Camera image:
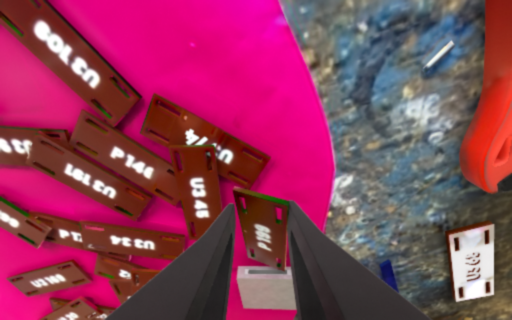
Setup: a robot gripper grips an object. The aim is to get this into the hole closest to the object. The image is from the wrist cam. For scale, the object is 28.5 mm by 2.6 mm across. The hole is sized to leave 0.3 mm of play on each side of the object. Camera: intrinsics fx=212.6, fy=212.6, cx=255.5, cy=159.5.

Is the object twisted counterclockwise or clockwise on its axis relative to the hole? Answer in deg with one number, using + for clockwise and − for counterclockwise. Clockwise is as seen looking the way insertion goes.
+20
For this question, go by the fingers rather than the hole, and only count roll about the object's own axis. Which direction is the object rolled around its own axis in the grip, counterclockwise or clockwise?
Clockwise
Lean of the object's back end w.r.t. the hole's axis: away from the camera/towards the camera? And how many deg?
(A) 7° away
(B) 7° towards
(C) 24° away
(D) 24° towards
B
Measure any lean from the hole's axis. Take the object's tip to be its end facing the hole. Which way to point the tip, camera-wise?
Toward the camera.
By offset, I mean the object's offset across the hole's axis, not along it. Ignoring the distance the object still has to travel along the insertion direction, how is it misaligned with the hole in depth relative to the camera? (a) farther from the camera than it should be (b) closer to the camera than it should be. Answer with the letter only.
a
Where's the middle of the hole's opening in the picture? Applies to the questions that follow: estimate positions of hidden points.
(267, 271)
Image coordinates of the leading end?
(266, 262)
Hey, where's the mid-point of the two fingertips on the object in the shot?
(260, 211)
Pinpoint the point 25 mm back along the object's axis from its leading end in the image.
(264, 247)
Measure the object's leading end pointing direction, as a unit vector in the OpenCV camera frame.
[0.07, 0.73, 0.68]
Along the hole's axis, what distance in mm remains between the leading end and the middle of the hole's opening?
9 mm
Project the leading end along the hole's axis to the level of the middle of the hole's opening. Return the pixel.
(266, 269)
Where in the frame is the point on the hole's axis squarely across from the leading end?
(267, 265)
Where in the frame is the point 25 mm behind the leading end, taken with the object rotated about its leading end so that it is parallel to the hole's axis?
(265, 242)
